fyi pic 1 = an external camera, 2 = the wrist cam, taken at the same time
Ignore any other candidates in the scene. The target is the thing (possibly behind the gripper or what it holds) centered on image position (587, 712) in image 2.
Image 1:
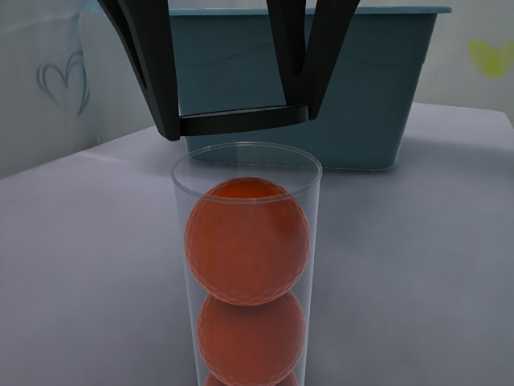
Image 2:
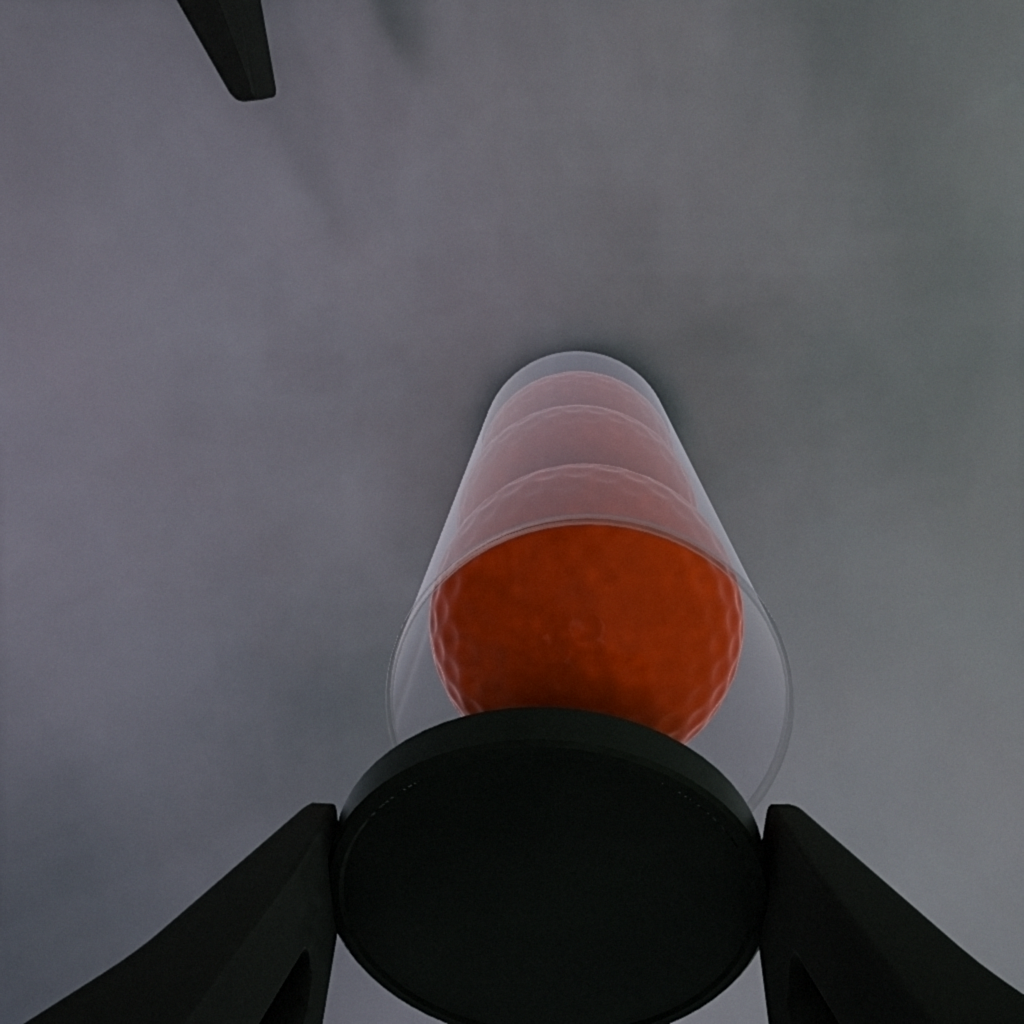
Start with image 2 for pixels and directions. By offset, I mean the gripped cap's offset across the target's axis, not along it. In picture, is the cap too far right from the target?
No

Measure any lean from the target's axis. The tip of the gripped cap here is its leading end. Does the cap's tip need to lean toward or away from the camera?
It needs to lean away from the camera.

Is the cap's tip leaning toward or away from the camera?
It's leaning toward the camera.

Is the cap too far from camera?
Yes

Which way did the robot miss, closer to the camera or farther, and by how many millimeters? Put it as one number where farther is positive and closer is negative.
+15.5 mm

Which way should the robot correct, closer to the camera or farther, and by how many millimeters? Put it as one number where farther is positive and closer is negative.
-15.5 mm
